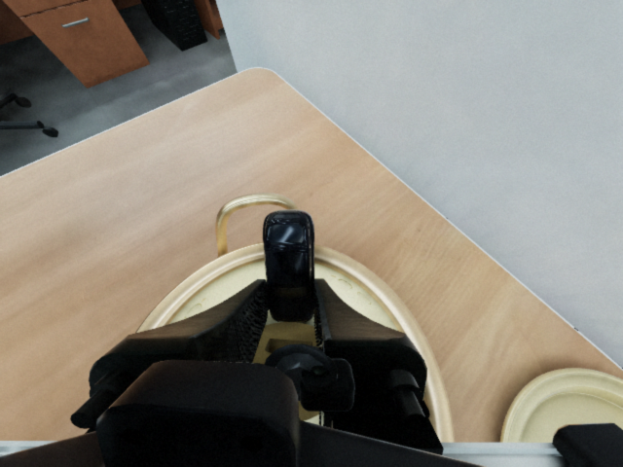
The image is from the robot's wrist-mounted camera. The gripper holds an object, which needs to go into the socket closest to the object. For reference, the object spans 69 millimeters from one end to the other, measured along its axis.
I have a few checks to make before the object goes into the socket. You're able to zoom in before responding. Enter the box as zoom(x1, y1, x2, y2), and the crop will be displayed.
zoom(170, 170, 370, 370)
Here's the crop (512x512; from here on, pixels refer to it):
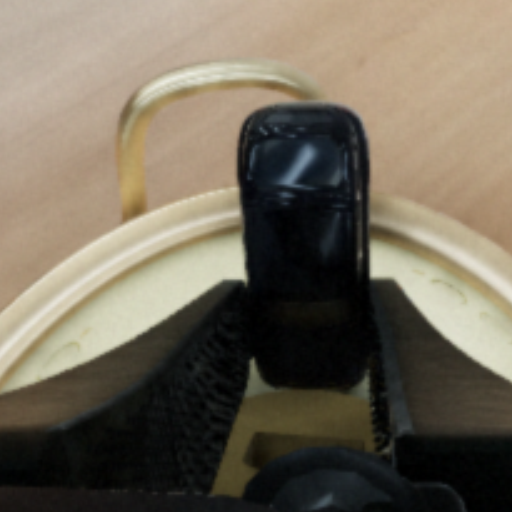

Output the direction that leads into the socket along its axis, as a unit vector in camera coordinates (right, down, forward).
[-0.08, 1.00, 0.05]

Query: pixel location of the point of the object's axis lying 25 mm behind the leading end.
(311, 290)

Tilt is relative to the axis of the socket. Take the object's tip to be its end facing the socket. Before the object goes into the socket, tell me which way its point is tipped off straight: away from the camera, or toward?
Away

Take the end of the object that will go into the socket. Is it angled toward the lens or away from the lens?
Away from the lens

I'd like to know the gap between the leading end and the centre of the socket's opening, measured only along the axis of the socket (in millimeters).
18 mm

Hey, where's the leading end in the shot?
(314, 383)

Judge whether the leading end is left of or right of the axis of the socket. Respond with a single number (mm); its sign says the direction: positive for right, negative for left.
1

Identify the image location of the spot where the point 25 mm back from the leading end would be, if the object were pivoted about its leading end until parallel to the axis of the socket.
(322, 282)

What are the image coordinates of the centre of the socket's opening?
(306, 454)

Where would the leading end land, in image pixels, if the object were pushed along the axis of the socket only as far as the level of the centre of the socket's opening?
(309, 454)

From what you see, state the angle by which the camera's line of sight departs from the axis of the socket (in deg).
57°
